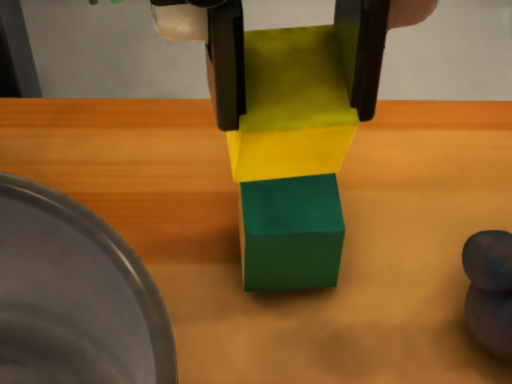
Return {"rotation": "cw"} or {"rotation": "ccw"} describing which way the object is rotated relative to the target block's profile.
{"rotation": "ccw"}
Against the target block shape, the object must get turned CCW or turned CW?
CW
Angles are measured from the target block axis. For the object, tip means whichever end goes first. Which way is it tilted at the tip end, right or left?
left
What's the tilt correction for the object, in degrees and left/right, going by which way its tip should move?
6° right
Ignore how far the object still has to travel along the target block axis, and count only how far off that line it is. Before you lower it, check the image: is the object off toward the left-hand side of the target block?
Yes
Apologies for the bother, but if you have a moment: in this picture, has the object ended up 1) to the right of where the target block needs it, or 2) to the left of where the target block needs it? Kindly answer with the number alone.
2
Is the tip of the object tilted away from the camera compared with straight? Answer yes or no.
yes
